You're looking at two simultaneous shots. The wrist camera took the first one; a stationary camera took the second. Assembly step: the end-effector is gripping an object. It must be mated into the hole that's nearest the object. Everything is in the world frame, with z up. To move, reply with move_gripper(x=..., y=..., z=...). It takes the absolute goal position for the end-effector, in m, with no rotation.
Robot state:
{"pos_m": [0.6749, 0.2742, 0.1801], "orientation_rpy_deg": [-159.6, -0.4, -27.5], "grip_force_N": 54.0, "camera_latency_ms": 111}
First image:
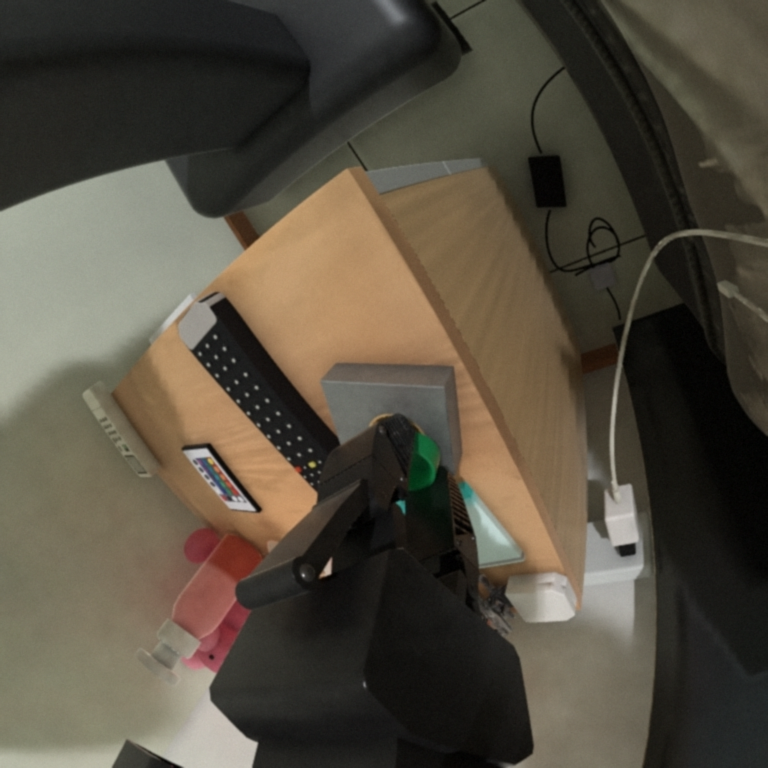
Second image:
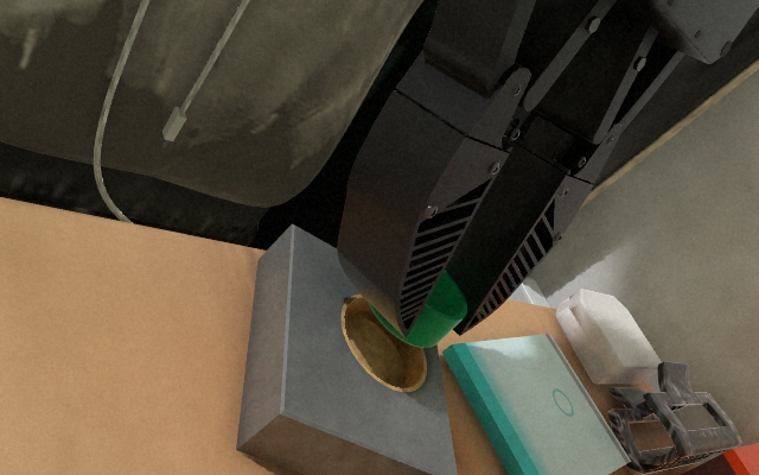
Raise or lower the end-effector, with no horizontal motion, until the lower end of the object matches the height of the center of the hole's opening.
move_gripper(x=0.6749, y=0.2742, z=0.1754)
